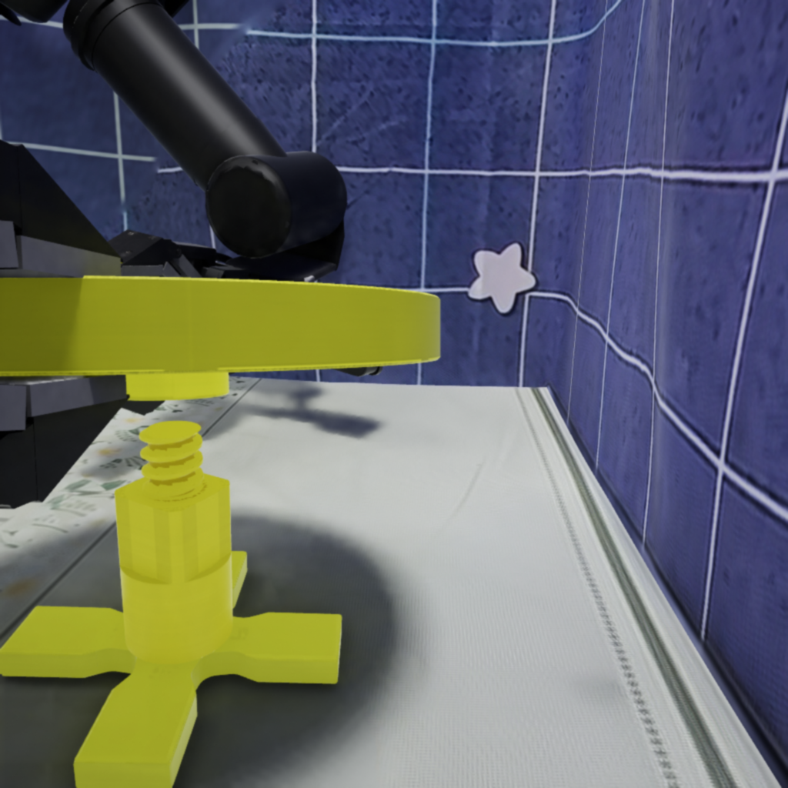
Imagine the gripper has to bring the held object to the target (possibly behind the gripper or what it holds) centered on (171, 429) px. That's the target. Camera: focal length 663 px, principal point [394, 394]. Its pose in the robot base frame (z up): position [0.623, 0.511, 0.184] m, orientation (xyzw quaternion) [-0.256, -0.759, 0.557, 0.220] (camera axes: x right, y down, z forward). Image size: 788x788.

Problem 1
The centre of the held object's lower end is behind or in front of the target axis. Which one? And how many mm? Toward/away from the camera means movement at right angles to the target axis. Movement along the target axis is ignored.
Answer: In front, 0.1 mm

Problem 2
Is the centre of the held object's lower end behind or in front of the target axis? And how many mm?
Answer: In front, 0.1 mm

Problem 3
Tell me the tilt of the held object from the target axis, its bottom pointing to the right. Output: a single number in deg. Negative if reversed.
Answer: -1

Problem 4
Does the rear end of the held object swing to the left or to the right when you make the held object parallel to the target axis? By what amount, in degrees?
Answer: Left, 1°

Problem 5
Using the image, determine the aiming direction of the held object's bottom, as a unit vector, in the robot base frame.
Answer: [0.09, 0.19, -0.98]

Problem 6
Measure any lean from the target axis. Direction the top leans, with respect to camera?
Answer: Away from the camera.

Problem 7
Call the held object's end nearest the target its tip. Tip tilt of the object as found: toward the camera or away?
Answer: As found, the tip is tilted 12° toward the camera.

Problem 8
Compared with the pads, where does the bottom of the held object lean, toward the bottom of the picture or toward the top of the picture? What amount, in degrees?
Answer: Down, 90°
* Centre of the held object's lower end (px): [169, 395]
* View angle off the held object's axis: 85°
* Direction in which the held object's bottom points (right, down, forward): [0.00, 1.00, 0.09]
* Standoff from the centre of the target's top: 13.1 mm
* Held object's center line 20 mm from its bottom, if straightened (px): [167, 340]
